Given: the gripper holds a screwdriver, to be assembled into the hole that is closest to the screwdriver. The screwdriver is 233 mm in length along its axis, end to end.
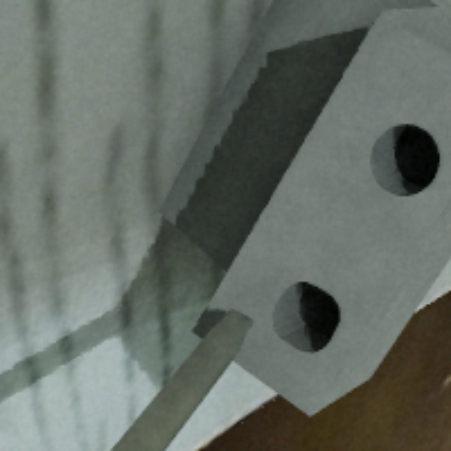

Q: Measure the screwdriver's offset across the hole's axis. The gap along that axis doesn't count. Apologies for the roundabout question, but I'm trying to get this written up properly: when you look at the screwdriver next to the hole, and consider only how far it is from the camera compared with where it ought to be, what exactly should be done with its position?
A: Move it closer to the camera

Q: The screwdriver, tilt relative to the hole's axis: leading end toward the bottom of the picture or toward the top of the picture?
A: Up

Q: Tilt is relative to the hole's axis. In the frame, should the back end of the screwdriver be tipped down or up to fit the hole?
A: up

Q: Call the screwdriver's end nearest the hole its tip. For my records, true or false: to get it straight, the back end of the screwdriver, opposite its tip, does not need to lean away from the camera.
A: False

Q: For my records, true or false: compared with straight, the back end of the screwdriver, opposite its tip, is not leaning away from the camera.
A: True

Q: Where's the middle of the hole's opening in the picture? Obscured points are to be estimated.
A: (305, 317)

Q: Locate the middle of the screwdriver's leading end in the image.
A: (243, 316)

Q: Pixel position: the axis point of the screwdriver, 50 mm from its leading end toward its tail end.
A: (165, 416)

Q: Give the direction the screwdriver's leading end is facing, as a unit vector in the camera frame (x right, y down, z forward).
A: [0.35, -0.40, 0.85]

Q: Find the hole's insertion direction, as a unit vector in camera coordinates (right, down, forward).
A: [0.50, -0.29, 0.82]

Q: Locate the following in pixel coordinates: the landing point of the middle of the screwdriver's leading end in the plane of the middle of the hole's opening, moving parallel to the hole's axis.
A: (254, 312)
